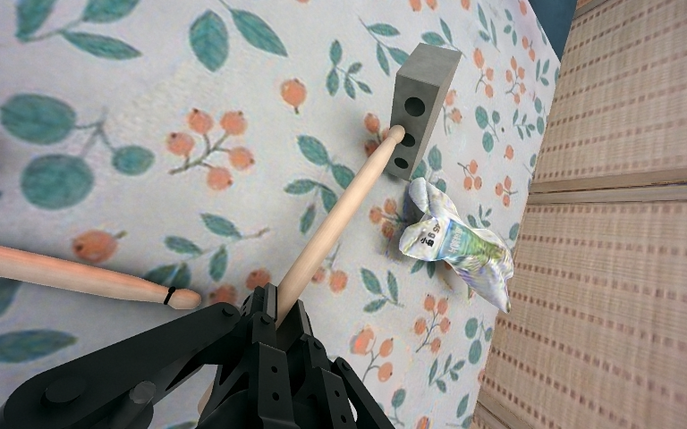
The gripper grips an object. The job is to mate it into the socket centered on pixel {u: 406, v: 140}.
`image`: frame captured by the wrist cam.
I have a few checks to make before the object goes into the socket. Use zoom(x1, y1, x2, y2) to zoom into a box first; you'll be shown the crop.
zoom(350, 80, 450, 180)
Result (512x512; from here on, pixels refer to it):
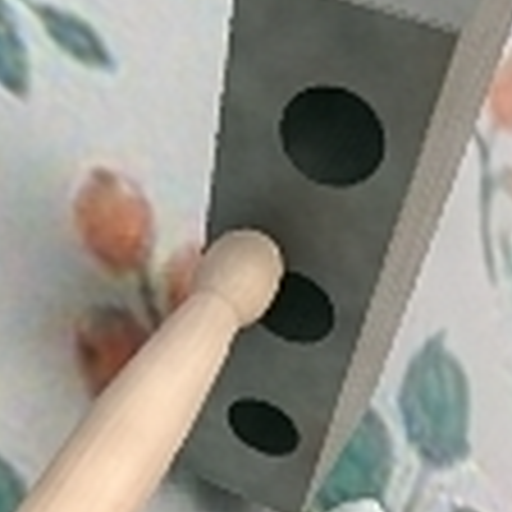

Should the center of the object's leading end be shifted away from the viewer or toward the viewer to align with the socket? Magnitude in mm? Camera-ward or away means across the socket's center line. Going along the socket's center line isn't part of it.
8.8 mm away

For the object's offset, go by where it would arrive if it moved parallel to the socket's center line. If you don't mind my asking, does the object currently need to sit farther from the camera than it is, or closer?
farther

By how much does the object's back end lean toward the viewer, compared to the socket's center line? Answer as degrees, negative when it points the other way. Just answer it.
-2
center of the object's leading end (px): [260, 243]
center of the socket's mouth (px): [291, 307]
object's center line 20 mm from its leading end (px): [201, 331]
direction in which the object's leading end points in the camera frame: [0.55, -0.81, 0.23]
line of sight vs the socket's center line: 50°

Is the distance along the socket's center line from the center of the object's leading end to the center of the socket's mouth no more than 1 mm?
yes
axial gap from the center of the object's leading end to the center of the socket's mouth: 0.3 mm
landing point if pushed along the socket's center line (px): [261, 242]
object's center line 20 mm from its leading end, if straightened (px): [202, 329]
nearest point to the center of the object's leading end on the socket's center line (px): [290, 309]
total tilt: 2°
